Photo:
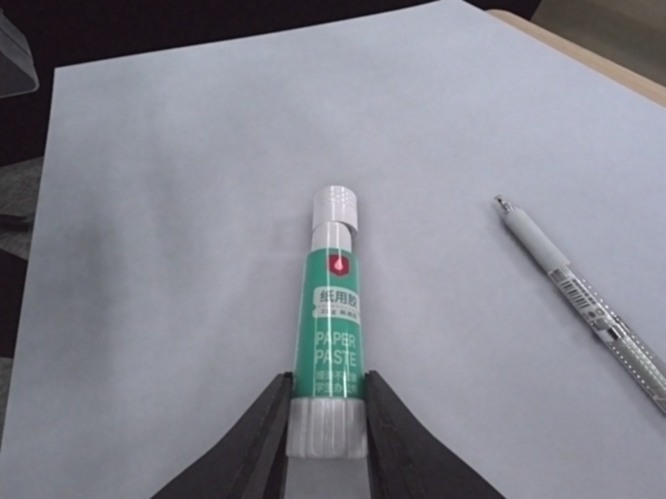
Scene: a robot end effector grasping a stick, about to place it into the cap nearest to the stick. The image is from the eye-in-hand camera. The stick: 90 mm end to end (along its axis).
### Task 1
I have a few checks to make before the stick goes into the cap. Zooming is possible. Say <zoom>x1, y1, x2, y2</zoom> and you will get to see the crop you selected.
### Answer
<zoom>210, 180, 420, 390</zoom>
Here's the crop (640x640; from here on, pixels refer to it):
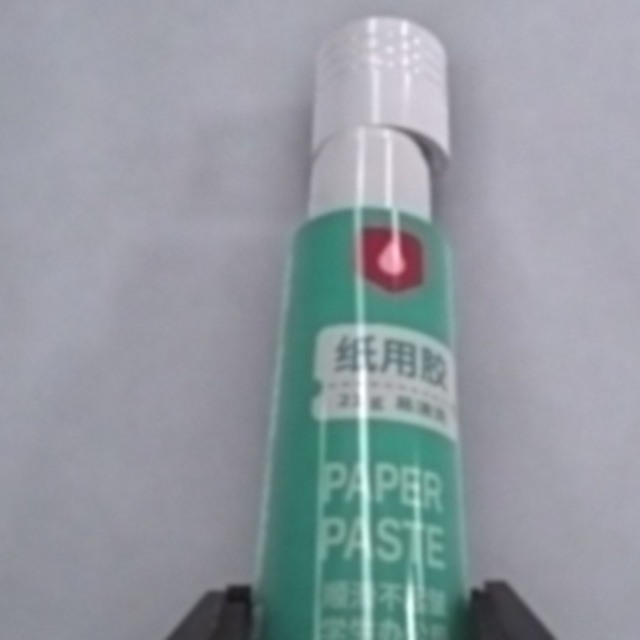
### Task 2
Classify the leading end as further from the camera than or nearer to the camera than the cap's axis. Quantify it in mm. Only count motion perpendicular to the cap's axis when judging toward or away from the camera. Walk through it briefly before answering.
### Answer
Leading end at [370, 160], cap at [380, 165]
Gap along the axis ≈ 4.9 mm
Pushed straight in, it lands at [371, 137]
Its miss has a component of 28.6 px nearer to the camera
Scale that way ≈ 3.17 px/mm
Offset = 28.6 / 3.17 = 9.0 mm
Final answer: 9.0 mm nearer
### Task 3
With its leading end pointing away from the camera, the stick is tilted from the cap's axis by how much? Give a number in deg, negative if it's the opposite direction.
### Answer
+7
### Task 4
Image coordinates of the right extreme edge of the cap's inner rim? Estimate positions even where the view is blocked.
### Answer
[437, 166]
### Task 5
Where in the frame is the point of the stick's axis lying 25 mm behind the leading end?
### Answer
[368, 286]
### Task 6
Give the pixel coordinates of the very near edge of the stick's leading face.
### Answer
[371, 125]
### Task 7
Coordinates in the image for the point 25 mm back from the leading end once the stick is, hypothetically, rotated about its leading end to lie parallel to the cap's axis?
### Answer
[368, 296]
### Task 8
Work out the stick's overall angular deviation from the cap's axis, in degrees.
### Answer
7
